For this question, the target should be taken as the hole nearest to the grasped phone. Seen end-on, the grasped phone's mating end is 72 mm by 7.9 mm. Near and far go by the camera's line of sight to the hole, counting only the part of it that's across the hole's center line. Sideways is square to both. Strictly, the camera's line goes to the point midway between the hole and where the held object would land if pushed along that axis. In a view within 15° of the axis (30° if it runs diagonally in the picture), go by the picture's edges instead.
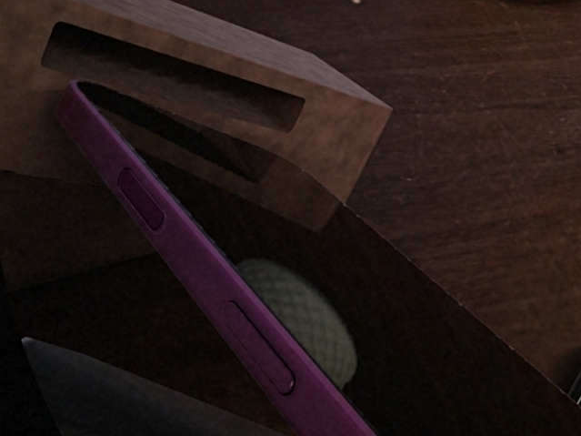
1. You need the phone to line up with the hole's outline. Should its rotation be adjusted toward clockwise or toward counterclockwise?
It should be adjusted toward counterclockwise.
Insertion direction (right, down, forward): [-0.57, -0.47, 0.68]
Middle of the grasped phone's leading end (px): (182, 131)

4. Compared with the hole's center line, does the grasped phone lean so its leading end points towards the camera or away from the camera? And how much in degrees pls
Away, 1°

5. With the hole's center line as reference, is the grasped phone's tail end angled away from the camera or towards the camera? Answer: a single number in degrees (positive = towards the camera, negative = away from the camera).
1

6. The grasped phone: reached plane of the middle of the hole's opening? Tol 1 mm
No
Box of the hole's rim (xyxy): [38, 19, 307, 133]
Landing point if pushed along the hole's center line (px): (161, 110)
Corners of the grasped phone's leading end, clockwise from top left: (83, 76), (276, 152), (262, 176), (67, 107)

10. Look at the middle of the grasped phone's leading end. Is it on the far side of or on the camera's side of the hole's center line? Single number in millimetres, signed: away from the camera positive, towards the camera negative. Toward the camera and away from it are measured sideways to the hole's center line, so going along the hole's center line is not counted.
-0.5
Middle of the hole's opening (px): (189, 84)

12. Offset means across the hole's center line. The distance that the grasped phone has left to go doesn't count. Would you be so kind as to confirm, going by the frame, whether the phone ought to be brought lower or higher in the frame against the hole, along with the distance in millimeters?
Higher, 9.6 mm

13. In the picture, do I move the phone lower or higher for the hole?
Move it higher in the picture.

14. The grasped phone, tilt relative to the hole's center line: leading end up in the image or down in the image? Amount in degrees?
0°
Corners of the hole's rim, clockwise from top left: (56, 19), (307, 99), (290, 133), (38, 65)
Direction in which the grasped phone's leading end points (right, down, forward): [-0.56, -0.45, 0.69]
